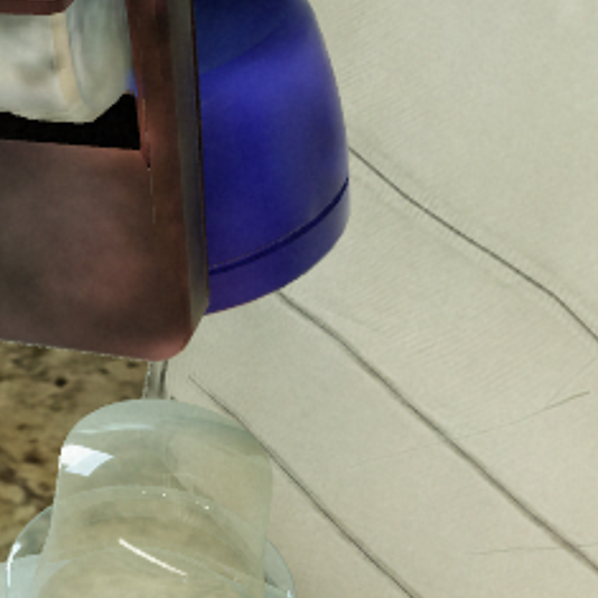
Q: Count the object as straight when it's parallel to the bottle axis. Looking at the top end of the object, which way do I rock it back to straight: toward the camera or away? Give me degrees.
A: Toward the camera, 4°
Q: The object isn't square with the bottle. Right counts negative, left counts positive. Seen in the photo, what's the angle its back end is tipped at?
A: 20°
